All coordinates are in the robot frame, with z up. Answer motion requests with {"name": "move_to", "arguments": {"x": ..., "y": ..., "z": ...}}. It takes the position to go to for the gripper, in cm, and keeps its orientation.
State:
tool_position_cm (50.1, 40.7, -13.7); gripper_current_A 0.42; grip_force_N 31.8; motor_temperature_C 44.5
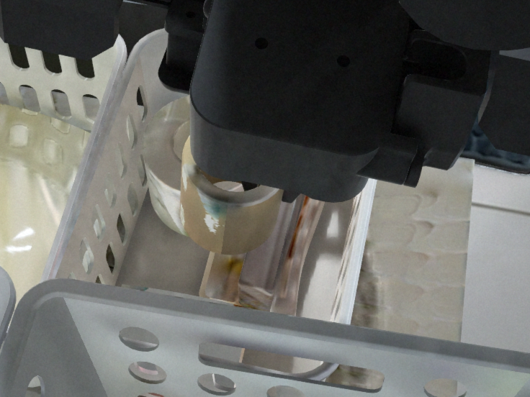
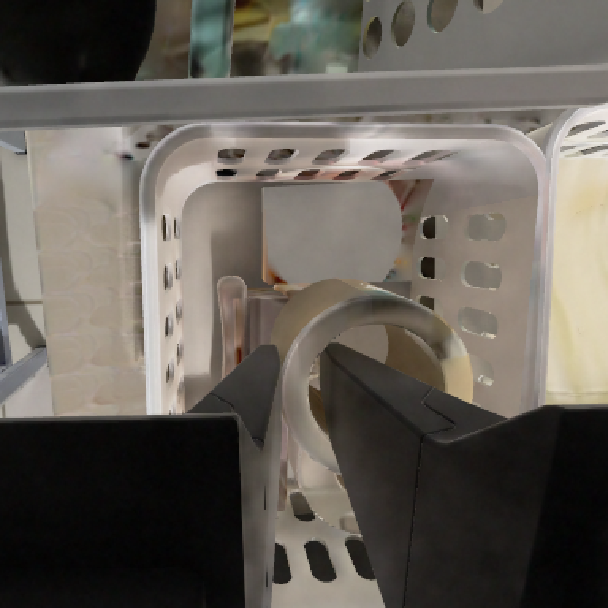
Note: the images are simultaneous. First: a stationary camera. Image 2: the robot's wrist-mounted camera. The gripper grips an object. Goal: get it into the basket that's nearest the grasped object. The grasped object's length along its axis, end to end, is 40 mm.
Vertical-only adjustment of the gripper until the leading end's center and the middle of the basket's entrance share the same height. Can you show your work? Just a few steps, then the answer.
Now at (50.1, 40.7, -13.7)
Move by (0.0, 0.0, -0.8)
x: 50.1 + 0.0 = 50.1
y: 40.7 + 0.0 = 40.7
z: -13.7 - 0.8 = -14.5
Final answer: {"name": "move_to", "arguments": {"x": 50.1, "y": 40.7, "z": -14.5}}
